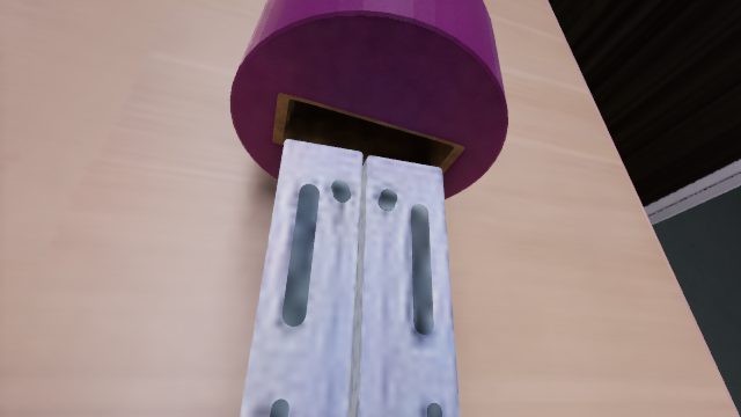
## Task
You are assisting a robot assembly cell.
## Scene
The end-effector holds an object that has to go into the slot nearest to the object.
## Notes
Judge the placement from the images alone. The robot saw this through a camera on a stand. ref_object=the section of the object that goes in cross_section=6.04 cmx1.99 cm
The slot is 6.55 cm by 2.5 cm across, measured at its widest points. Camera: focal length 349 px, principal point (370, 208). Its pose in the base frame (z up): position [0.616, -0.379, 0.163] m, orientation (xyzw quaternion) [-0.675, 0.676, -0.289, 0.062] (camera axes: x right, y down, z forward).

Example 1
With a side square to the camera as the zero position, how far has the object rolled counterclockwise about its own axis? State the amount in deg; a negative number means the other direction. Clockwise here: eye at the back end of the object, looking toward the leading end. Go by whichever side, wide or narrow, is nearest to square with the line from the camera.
-14

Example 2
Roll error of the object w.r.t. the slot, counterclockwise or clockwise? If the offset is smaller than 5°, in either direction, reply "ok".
ok

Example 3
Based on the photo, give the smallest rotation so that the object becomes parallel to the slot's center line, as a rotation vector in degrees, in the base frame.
[1, 4, -4]

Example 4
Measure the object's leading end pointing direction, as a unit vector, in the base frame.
[0.99, -0.09, 0.07]

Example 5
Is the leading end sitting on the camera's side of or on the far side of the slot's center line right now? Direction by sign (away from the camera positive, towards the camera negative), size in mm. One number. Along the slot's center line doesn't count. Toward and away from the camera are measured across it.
1.6

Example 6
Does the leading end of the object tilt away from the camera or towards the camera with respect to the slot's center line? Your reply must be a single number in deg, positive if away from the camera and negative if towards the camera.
-5

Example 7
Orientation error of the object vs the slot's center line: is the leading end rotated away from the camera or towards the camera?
towards

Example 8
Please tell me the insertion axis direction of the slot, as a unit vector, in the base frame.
[0.99, -0.16, 0.00]

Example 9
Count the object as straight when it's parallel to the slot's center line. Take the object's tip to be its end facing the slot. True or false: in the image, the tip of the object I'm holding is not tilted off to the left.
False

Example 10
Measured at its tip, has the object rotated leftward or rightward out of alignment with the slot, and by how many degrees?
Leftward, 3°

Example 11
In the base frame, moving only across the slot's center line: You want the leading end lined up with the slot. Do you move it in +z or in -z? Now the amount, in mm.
+z, 1.9 mm
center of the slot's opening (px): (367, 144)
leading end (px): (361, 165)
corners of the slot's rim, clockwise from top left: (289, 97), (455, 146), (427, 180), (282, 142)
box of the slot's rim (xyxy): [282, 97, 455, 180]
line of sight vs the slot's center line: 48°
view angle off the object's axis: 57°
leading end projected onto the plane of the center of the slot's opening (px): (364, 146)
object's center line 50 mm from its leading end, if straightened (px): (347, 289)
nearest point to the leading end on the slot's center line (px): (365, 163)
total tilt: 6°
